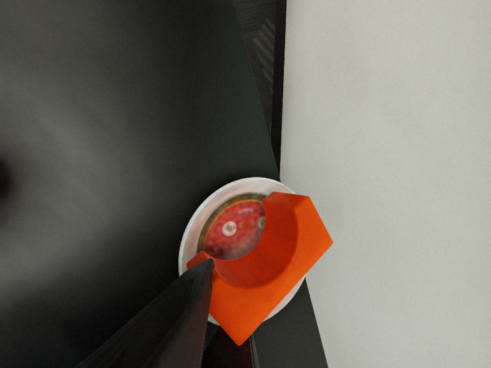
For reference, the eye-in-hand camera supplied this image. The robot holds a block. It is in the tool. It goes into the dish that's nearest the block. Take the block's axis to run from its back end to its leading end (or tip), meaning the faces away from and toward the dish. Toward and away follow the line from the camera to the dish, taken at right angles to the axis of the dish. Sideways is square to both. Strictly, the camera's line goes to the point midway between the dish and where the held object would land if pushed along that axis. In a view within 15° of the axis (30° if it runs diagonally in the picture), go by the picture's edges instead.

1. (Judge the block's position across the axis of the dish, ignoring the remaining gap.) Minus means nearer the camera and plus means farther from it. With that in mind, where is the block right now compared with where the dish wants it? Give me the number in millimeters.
-11 mm
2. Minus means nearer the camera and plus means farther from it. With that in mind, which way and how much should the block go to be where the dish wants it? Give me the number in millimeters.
+11 mm
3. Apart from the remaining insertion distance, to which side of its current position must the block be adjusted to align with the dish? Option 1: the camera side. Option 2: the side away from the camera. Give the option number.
2
